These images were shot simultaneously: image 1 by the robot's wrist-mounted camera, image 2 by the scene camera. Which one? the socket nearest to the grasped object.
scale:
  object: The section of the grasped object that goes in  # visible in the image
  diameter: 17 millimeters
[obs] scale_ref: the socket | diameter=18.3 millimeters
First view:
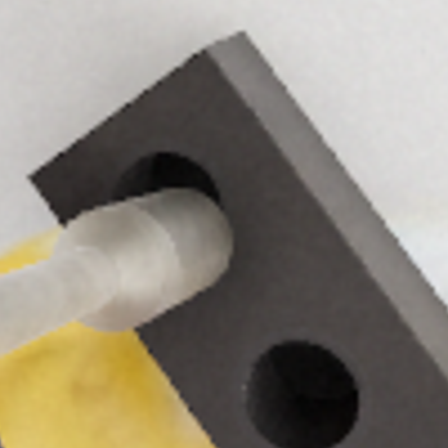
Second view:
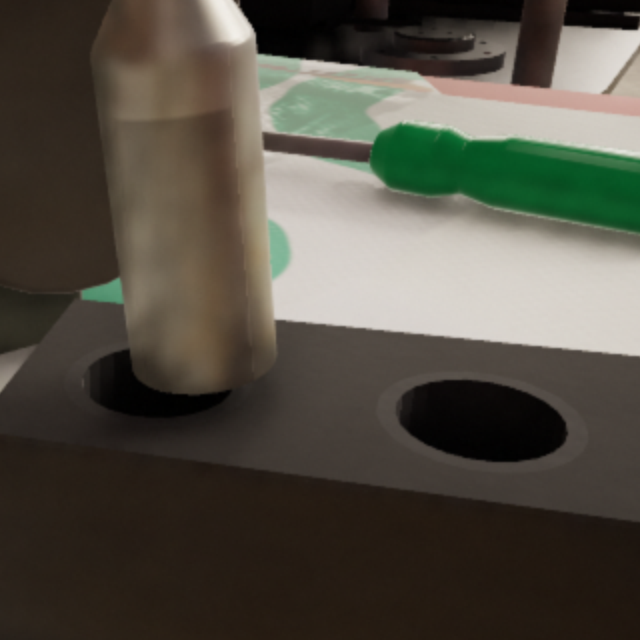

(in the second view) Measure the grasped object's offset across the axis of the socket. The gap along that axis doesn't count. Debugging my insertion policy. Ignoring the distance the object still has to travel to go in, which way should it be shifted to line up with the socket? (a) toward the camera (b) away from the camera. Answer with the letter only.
b

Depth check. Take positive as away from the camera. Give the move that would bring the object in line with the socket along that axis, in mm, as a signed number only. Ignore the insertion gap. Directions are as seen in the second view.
+1

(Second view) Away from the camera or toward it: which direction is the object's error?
Toward the camera.

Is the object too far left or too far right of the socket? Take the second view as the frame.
right

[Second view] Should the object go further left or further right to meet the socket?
left

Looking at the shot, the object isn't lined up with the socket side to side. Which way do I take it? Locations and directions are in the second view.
Left

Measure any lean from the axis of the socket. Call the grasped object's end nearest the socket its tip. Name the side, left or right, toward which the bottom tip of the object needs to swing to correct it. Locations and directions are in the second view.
left
